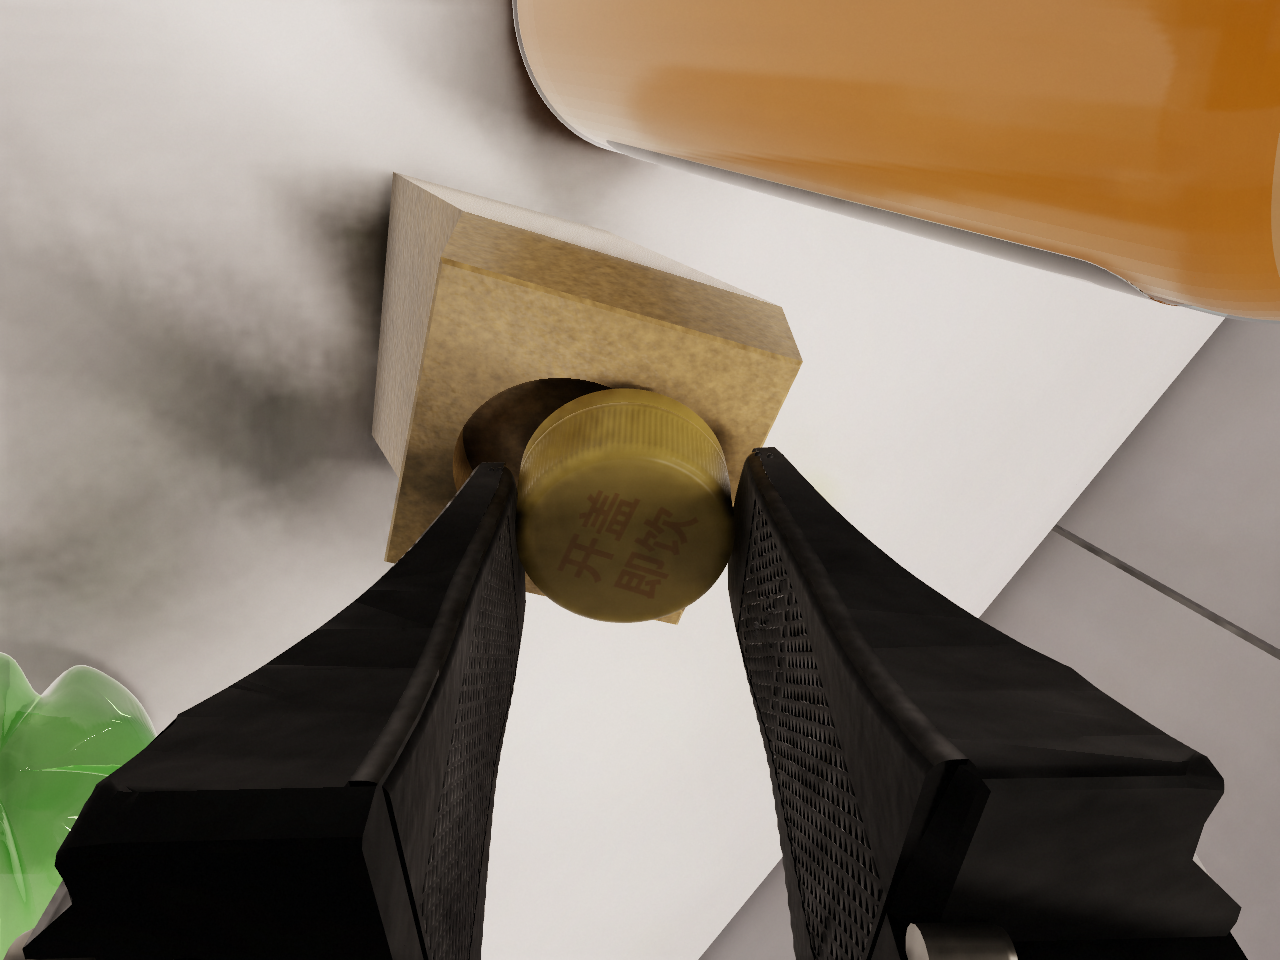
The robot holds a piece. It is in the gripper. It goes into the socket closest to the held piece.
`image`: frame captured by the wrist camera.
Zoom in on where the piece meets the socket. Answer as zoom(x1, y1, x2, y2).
zoom(290, 140, 860, 710)
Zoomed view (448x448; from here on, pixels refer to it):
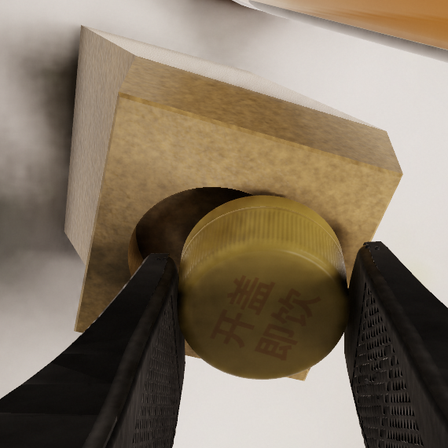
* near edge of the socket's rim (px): (217, 187)
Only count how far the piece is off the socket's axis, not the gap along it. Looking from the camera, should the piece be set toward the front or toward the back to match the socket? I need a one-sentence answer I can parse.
It should be set toward the back.
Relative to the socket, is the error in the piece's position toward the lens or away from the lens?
Toward the lens
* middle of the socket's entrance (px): (215, 264)
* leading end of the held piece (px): (262, 266)
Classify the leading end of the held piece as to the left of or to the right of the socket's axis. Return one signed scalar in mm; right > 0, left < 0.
9.1
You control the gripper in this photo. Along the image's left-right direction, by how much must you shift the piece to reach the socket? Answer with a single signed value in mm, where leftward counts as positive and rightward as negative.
+9.1 mm
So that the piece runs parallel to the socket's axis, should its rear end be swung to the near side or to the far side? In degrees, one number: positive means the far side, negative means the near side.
2
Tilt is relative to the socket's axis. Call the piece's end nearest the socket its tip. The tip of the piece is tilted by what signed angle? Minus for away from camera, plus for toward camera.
-2°
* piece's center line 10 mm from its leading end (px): (263, 297)
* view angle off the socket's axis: 35°
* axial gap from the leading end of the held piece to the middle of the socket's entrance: 3.8 mm
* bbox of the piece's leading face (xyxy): [181, 194, 342, 329]
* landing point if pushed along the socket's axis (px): (262, 255)
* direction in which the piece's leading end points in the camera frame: [-0.03, -0.55, 0.84]
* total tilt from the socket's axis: 2°
